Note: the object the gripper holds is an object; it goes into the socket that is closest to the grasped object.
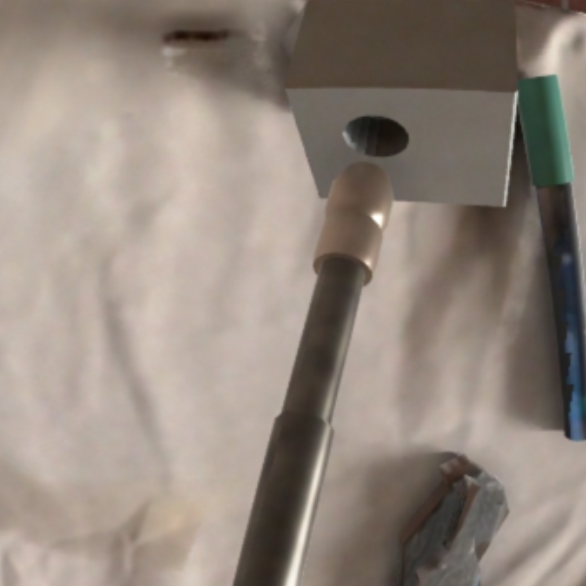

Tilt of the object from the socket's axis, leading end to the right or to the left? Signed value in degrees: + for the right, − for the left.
+4
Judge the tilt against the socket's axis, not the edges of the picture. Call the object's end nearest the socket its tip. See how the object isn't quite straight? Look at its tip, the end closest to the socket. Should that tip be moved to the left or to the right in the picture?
Left
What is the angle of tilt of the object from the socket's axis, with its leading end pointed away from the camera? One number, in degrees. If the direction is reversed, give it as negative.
+7
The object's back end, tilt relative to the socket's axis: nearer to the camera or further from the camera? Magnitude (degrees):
Nearer, 7°
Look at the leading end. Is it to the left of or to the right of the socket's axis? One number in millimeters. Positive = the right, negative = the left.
-0.7
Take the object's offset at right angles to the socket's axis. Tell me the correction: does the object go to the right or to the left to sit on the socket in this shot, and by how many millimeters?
To the right, 0.7 millimeters
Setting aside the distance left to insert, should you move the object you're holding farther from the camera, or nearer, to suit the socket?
Nearer
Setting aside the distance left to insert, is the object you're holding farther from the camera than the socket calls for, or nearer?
Farther
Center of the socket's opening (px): [376, 137]
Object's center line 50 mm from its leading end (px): [314, 385]
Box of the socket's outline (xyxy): [343, 115, 409, 157]
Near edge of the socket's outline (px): [379, 115]
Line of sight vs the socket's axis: 51°
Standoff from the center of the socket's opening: 6.2 mm
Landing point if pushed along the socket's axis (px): [370, 152]
